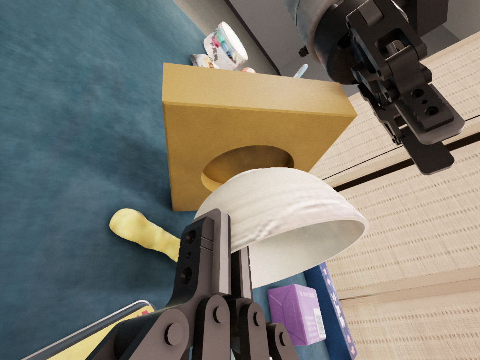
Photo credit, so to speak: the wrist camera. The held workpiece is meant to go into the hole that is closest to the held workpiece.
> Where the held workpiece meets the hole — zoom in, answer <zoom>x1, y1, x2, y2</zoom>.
<zoom>100, 40, 390, 330</zoom>
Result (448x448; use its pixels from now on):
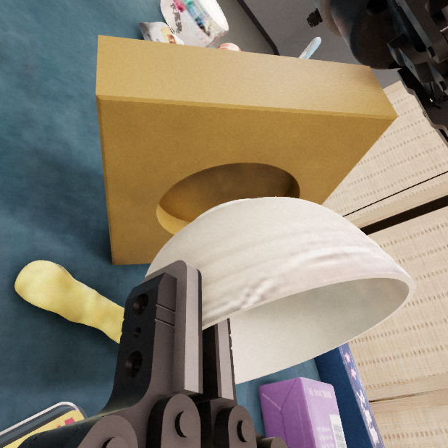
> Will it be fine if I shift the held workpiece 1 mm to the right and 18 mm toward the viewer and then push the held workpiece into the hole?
No. That move goes the wrong way. Swing the held workpiece's tail end 8 degrees to the left and 5 degrees away from the viewer, pivoting on its leading end. Move the held workpiece 1 mm to the right and 18 mm away from the viewer. Then slide it straight in.
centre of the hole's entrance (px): (228, 208)
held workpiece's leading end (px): (230, 231)
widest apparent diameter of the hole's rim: 145 px
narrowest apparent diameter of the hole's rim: 75 px
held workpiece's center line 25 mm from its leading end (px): (246, 273)
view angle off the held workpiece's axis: 59 degrees
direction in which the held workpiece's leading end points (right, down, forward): [-0.28, -0.78, 0.57]
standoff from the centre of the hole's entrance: 24 mm
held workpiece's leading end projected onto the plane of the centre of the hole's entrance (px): (223, 193)
